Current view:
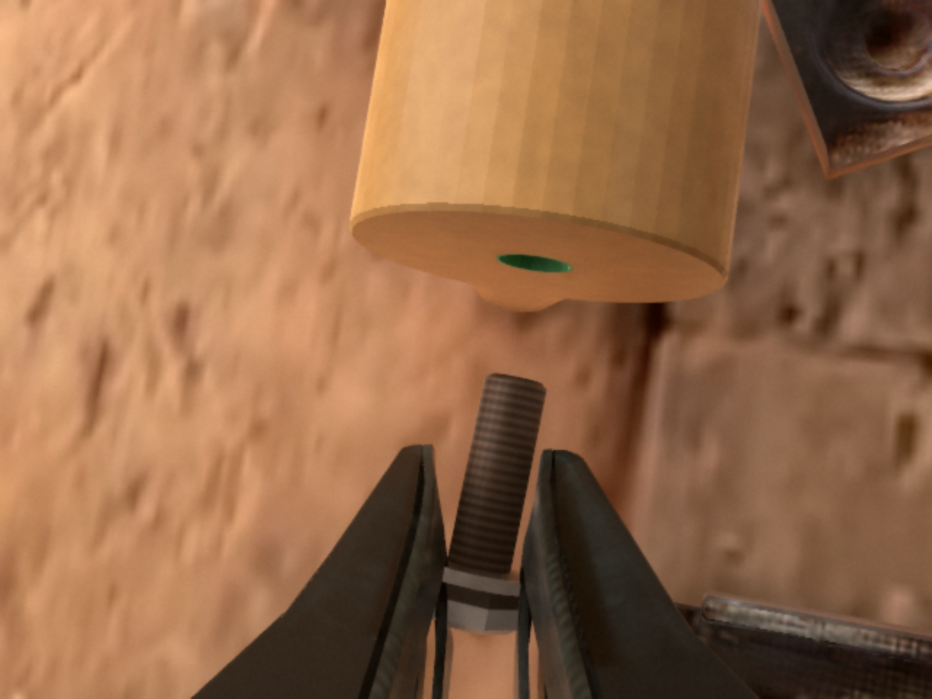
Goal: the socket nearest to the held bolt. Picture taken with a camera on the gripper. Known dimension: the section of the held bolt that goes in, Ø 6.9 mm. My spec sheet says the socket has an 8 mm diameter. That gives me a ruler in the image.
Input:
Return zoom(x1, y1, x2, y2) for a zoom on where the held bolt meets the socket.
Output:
zoom(260, 149, 810, 699)
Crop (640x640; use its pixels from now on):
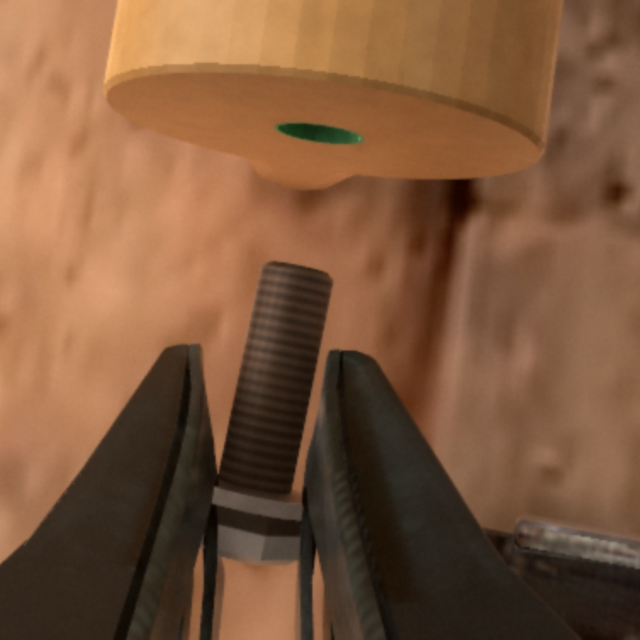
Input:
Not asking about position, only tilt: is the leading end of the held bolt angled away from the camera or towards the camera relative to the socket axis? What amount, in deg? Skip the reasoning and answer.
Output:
0.1 degrees towards
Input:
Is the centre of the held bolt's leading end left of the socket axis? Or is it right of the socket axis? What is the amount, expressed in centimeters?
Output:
0.01 cm left
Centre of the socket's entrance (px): (319,133)
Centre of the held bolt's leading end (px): (298,267)
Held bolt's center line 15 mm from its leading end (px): (265,427)
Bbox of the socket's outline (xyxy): [278, 123, 360, 143]
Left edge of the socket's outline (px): (277,127)
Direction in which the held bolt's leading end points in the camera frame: [0.20, -0.97, 0.10]
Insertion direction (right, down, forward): [0.15, -0.98, 0.10]
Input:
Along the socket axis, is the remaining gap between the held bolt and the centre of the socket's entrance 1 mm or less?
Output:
No
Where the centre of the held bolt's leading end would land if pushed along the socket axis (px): (318,129)
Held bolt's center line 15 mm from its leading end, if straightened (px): (274,429)
